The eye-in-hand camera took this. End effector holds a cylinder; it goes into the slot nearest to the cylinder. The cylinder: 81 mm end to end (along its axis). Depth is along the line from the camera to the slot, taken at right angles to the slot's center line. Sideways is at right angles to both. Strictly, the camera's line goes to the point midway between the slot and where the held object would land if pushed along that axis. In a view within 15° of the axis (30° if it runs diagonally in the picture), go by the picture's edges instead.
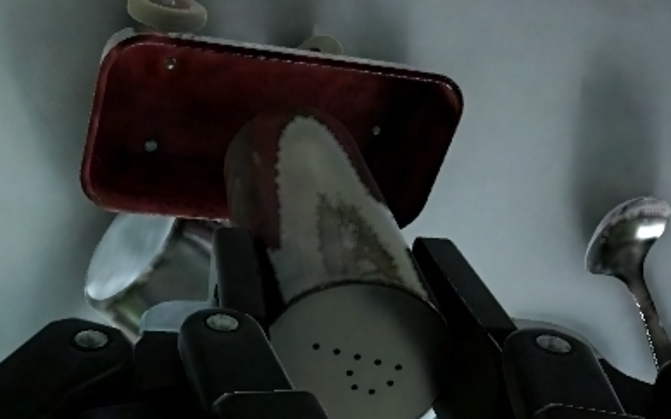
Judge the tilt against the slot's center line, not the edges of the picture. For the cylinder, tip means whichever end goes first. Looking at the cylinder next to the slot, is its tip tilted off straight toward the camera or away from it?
Its tip is tilted off away from the camera.

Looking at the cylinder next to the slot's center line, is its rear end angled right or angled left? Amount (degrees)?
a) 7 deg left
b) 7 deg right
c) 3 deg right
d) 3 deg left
a

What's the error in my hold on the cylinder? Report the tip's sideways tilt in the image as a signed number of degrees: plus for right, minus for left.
7°
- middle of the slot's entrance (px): (275, 145)
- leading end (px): (290, 167)
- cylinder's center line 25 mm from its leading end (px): (304, 212)
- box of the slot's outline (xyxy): [82, 39, 468, 232]
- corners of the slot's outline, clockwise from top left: (114, 39), (468, 87), (408, 232), (82, 204)
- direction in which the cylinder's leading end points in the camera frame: [0.05, -0.44, 0.90]
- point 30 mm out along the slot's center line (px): (317, 202)
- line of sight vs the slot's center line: 33 deg
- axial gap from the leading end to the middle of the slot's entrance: 12.3 mm
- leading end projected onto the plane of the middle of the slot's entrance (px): (274, 145)
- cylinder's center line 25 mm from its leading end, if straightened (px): (327, 219)
